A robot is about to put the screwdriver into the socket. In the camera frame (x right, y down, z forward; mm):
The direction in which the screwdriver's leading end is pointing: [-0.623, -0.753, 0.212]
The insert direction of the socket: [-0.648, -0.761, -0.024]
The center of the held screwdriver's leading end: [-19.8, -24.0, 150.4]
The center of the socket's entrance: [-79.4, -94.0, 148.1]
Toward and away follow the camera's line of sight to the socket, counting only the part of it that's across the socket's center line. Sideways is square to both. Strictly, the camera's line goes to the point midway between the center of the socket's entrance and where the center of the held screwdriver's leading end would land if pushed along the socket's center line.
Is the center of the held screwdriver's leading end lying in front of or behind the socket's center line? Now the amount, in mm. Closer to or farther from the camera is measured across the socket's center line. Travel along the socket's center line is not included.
0 mm
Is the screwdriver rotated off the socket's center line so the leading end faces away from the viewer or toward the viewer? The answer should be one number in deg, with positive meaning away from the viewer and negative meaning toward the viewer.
14
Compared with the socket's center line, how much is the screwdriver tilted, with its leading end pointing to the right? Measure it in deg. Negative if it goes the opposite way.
1
